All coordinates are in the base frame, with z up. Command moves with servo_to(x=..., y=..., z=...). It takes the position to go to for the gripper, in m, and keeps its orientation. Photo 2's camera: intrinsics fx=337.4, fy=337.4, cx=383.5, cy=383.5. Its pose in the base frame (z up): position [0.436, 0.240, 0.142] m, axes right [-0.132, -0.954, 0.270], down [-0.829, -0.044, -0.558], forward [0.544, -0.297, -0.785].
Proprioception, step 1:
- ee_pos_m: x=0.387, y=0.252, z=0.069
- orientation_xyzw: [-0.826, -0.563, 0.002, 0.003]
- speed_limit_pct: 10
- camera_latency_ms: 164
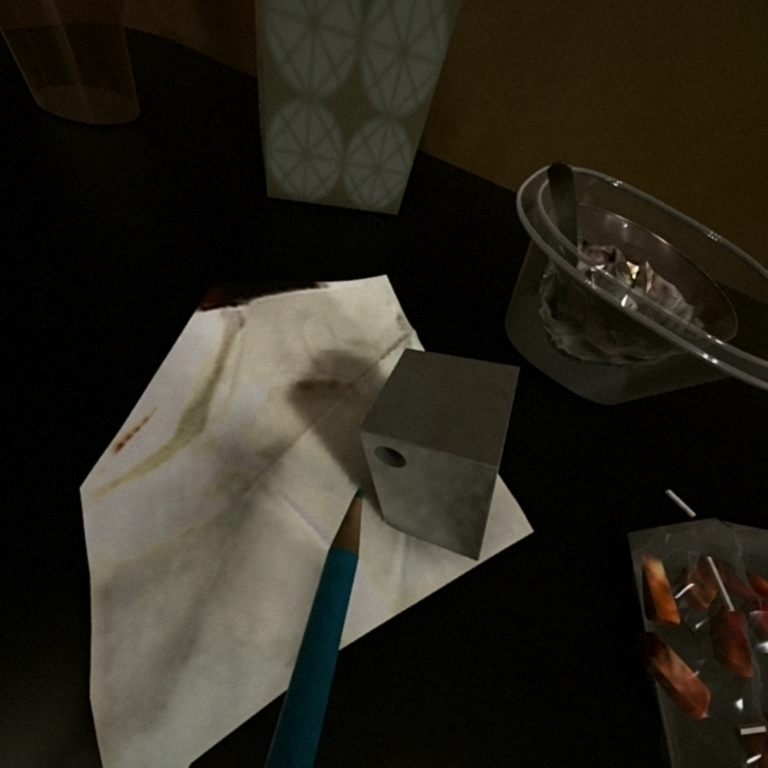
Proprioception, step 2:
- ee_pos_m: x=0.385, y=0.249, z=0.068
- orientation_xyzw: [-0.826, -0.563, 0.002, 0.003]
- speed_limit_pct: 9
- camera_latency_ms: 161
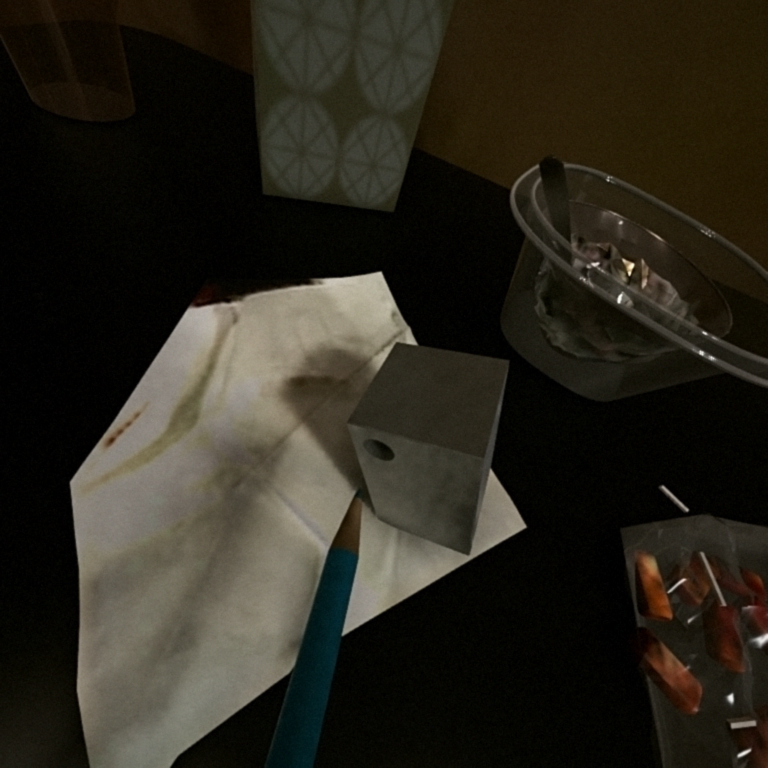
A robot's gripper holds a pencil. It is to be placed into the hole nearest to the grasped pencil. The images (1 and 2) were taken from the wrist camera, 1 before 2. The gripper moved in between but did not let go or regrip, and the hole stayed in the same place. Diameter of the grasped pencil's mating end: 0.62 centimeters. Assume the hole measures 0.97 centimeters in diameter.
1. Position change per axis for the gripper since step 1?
x=-0.002, y=-0.003, z=-0.001

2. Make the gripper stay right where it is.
servo_to(x=0.385, y=0.249, z=0.068)
